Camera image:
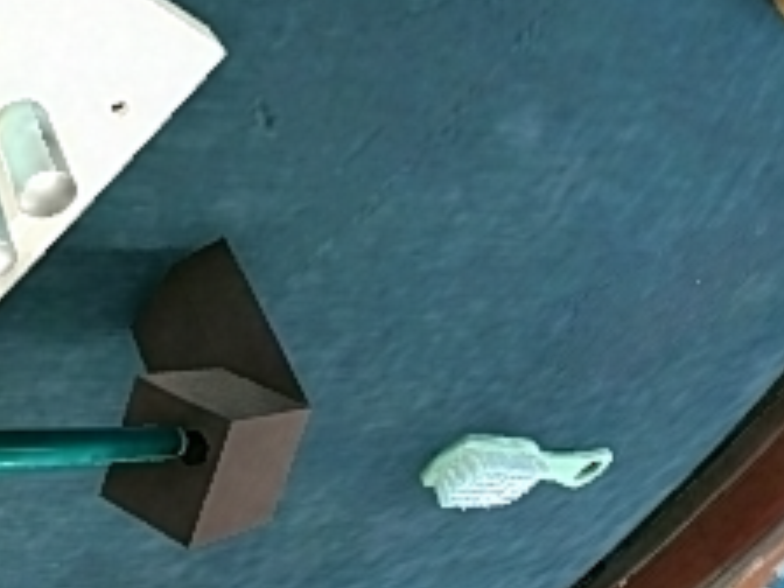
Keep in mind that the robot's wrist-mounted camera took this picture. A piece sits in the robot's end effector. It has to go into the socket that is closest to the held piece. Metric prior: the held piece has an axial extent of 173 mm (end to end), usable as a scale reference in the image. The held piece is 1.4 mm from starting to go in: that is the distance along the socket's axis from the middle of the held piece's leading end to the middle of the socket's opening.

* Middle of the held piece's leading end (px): x=176, y=441
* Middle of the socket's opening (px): x=192, y=448
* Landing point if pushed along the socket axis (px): x=180, y=441
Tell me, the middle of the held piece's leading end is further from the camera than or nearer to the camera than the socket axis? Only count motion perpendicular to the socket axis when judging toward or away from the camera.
Further
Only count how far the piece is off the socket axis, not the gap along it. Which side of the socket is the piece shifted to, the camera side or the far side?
The far side, 2.9 mm.
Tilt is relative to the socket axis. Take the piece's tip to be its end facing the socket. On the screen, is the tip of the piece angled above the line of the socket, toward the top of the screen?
No
